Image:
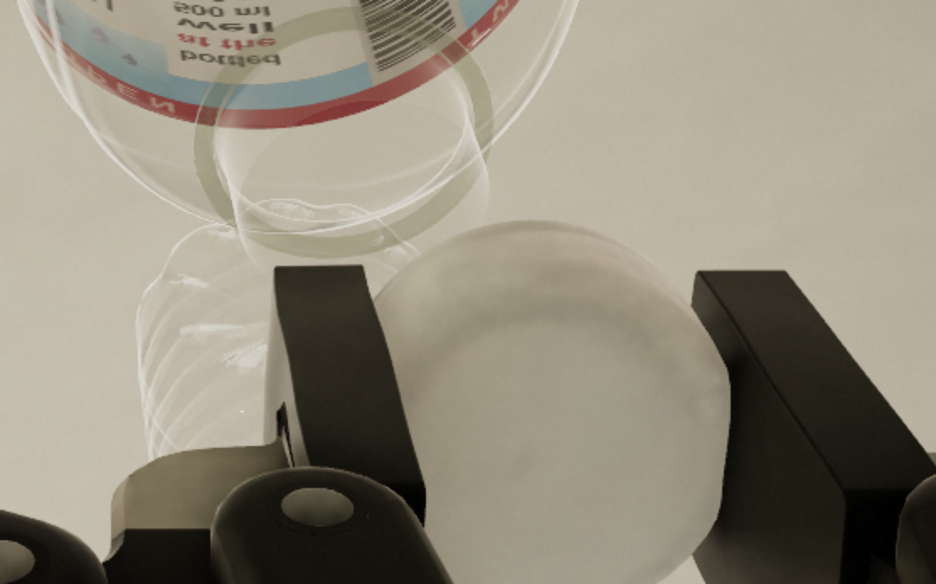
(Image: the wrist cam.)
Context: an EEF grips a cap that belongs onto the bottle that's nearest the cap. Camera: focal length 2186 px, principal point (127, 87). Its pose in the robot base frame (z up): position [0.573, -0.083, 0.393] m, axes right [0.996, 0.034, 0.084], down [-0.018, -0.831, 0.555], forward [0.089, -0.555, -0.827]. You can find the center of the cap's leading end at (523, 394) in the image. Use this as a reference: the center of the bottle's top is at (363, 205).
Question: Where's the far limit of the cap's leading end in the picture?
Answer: (575, 555)
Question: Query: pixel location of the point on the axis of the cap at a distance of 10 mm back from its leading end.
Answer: (548, 446)
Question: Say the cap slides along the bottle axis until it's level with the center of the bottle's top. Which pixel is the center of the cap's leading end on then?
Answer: (448, 179)
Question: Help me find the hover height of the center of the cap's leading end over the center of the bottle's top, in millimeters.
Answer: 28.0
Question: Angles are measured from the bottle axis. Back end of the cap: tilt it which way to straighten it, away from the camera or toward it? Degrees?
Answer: Away from the camera, 20°
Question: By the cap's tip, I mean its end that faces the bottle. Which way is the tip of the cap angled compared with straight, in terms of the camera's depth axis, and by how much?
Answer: Away from the camera, 20°
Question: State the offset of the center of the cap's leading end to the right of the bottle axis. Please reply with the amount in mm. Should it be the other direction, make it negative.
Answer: 7.7
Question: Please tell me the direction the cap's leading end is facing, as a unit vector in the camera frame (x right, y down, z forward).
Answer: [-0.01, -0.24, 0.97]
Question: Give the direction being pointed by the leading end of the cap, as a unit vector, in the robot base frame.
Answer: [0.08, -0.34, -0.94]
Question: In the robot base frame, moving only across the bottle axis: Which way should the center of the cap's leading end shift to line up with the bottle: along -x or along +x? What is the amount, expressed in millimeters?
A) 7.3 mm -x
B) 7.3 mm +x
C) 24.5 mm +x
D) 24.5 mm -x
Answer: A
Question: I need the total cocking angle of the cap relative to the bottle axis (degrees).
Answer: 21
